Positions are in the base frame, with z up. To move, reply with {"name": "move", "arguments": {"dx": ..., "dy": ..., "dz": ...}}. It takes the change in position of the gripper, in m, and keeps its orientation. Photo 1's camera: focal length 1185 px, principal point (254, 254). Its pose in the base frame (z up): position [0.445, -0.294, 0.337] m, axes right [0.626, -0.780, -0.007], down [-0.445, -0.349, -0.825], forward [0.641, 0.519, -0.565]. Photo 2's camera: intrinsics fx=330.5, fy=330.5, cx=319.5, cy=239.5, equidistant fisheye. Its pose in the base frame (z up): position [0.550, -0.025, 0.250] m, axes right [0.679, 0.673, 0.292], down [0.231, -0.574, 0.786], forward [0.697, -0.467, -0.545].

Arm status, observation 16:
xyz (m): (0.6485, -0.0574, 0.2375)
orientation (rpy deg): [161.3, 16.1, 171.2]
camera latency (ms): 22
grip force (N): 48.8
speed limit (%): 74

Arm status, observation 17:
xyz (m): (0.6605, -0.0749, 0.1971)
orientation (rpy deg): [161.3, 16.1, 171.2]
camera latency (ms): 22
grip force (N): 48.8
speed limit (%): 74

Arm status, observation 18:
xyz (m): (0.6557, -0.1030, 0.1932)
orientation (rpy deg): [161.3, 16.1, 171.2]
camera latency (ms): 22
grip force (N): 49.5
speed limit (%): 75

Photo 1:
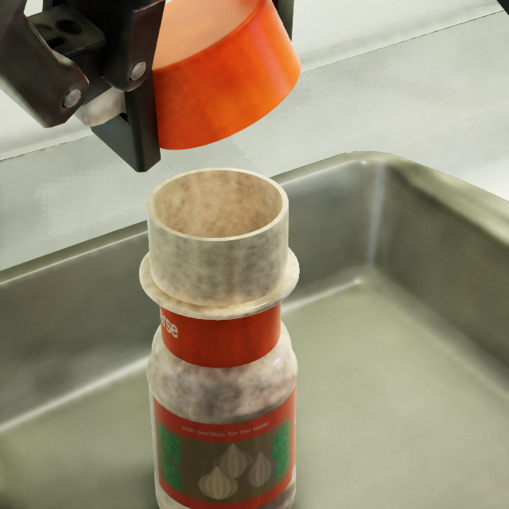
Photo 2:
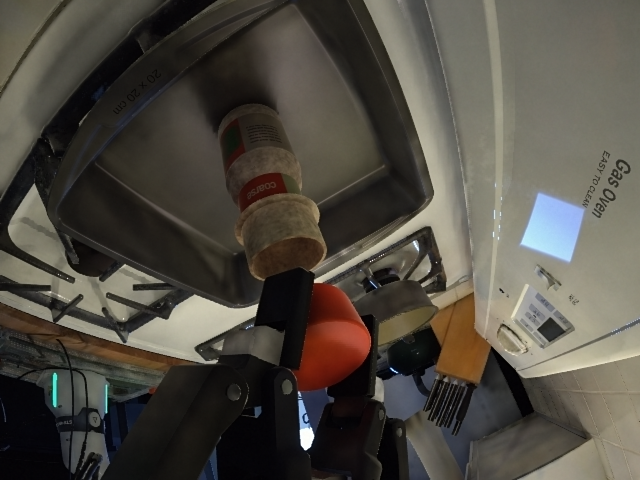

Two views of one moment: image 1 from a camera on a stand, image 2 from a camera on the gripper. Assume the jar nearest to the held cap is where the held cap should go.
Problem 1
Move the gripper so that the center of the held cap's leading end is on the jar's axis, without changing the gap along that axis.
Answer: {"name": "move", "arguments": {"dx": -0.0011, "dy": 0.0021, "dz": 0.0000}}
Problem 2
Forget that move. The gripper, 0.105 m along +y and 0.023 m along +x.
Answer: {"name": "move", "arguments": {"dx": 0.0230, "dy": 0.1050, "dz": 0.0000}}
